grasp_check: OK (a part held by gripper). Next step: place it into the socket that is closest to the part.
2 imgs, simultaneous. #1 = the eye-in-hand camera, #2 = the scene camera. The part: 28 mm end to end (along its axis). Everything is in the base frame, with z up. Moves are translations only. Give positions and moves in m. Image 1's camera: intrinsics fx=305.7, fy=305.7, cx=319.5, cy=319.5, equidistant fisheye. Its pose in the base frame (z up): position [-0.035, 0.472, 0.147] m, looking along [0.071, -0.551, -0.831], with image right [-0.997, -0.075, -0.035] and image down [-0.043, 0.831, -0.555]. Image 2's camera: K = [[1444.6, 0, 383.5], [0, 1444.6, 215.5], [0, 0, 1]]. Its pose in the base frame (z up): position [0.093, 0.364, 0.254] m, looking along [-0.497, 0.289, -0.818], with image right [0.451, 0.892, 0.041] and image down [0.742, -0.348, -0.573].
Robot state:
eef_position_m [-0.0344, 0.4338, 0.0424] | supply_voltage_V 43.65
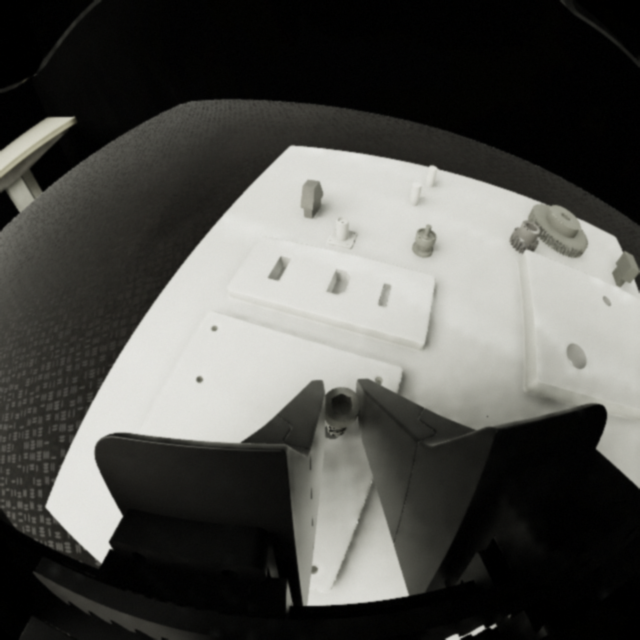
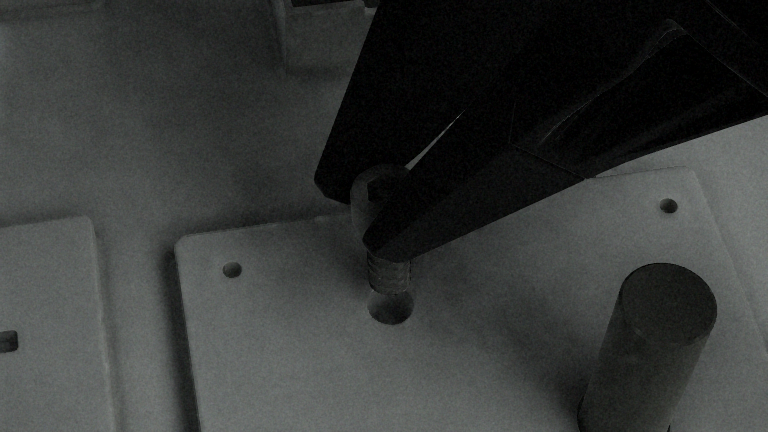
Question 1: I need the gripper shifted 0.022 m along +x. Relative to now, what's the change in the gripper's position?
[0.0220, 0.0000, 0.0000]
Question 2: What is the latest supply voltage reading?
43.65 V
